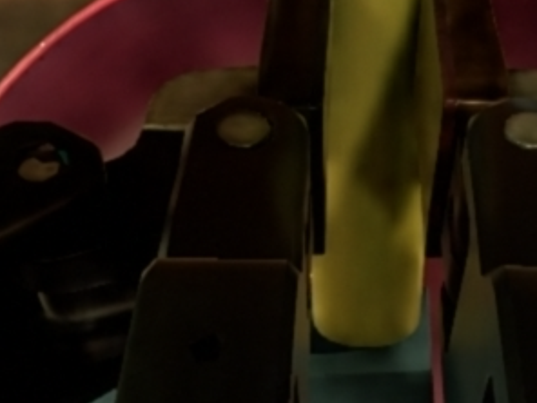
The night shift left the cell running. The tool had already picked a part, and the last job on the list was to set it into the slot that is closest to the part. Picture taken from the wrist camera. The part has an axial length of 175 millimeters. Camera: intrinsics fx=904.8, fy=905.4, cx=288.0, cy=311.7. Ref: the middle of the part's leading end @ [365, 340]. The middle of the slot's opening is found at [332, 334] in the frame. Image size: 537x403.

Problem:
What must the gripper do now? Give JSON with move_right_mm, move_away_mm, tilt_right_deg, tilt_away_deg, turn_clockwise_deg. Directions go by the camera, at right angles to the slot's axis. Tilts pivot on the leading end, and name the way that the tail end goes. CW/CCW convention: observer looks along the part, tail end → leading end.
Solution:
{"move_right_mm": -6.3, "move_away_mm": 3.6, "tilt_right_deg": -5, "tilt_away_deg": 4, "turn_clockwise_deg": 0}
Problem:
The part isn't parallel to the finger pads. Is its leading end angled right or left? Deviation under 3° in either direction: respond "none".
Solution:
none
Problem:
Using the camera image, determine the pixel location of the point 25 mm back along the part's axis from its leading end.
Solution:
[367, 256]
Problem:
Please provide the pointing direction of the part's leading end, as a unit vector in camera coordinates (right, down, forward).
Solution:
[0.05, 0.61, 0.79]
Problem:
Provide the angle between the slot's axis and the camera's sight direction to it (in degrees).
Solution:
40
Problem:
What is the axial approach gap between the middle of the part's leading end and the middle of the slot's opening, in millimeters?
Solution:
0.7
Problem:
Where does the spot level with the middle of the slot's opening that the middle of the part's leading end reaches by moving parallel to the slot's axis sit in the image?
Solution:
[365, 343]
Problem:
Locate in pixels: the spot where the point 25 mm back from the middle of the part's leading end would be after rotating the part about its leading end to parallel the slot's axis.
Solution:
[352, 250]
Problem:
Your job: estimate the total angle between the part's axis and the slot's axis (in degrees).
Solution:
7
